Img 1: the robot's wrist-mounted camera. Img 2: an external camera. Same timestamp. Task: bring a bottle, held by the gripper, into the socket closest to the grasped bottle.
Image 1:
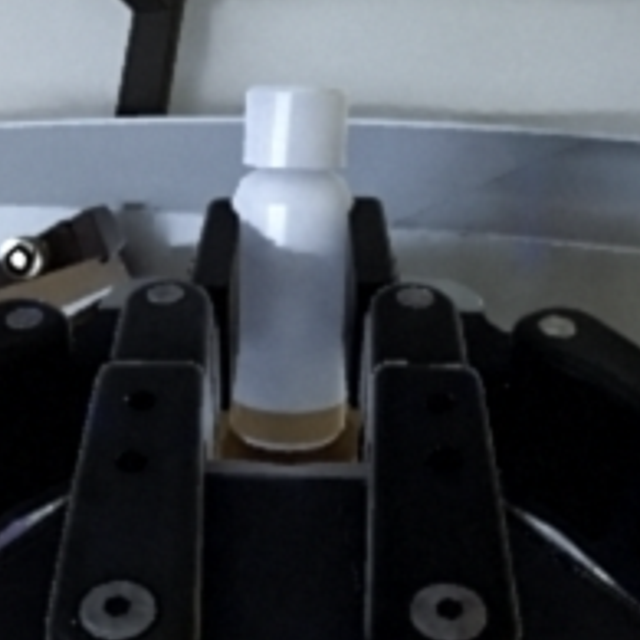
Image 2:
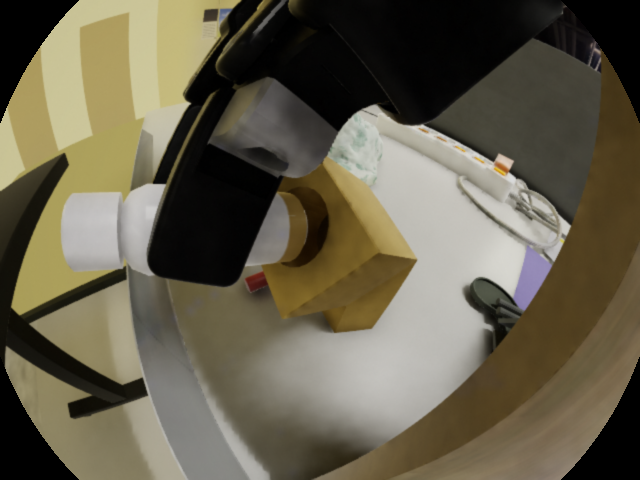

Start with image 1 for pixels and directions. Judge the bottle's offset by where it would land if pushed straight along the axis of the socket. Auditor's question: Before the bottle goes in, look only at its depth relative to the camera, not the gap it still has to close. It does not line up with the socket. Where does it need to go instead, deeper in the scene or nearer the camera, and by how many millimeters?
Nearer the camera, 0.7 mm
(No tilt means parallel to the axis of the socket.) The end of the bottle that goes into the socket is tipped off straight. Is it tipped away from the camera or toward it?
toward
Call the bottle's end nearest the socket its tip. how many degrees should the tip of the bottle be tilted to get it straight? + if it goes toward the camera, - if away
-12°
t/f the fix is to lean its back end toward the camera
true
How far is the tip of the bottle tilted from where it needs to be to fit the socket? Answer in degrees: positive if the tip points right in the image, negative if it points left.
-7°
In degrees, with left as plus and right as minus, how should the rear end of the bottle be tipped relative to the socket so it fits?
+7°
